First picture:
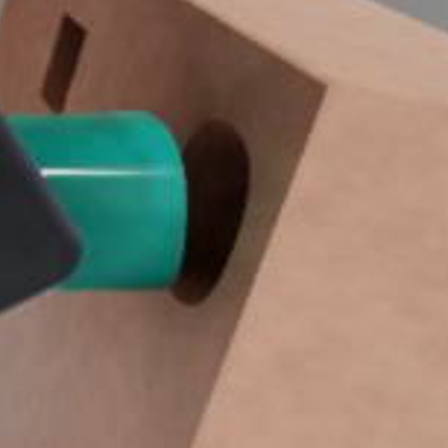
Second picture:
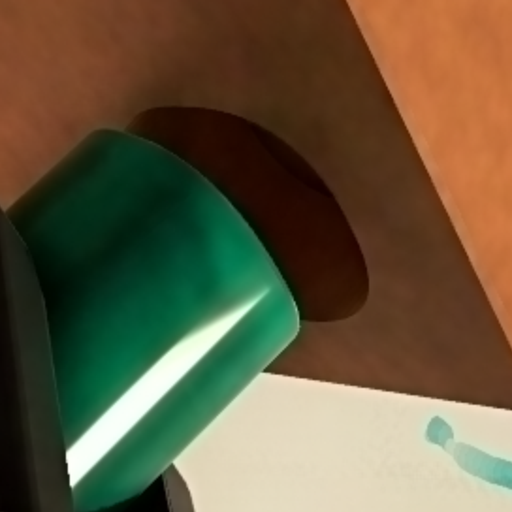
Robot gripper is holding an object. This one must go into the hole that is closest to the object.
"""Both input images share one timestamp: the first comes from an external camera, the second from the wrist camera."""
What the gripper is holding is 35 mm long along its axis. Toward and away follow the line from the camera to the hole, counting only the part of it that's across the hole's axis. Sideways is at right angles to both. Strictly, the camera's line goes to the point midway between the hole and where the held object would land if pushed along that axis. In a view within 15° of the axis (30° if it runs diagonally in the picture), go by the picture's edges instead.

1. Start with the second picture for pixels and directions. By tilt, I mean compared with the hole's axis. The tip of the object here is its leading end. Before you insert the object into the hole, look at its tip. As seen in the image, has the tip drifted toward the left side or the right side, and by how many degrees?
The right side, 5 degrees
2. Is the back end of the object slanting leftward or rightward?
It slants leftward.
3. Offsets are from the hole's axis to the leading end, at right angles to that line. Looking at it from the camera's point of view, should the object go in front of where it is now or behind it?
behind
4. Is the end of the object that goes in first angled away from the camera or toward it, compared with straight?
toward
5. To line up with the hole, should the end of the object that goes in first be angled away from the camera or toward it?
away
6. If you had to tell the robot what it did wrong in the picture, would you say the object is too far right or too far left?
I'd say it's too far left.
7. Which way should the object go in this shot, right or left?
It should go right.
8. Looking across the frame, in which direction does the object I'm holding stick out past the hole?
To the left.
